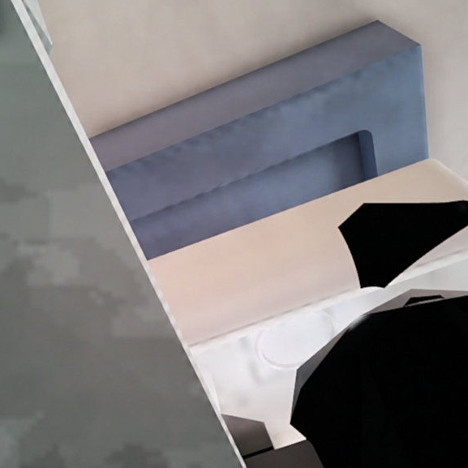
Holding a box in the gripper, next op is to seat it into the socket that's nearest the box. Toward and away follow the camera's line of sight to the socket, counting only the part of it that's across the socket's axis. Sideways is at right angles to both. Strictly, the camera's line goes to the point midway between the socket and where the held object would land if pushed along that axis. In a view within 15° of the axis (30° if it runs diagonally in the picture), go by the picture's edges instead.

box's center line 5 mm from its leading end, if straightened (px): [300, 346]
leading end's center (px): [294, 333]
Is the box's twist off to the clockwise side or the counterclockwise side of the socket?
clockwise
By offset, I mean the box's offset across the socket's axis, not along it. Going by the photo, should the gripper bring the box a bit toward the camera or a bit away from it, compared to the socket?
A bit away from the camera, 6.6 mm.
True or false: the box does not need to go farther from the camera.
False
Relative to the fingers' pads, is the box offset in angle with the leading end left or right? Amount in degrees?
right, 0.1°
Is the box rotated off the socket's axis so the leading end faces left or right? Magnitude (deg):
left, 0.5°
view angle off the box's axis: 48.3°
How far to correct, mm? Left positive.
5.0 mm
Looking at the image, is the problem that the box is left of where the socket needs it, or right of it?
It's right of it.
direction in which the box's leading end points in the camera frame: [-0.15, -0.59, 0.79]
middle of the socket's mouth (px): [257, 293]
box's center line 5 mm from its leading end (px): [300, 346]
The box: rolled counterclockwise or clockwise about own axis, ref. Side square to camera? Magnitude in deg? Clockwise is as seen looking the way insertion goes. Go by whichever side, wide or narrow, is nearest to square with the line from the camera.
clockwise, 7.9°
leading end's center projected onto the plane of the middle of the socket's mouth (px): [265, 273]
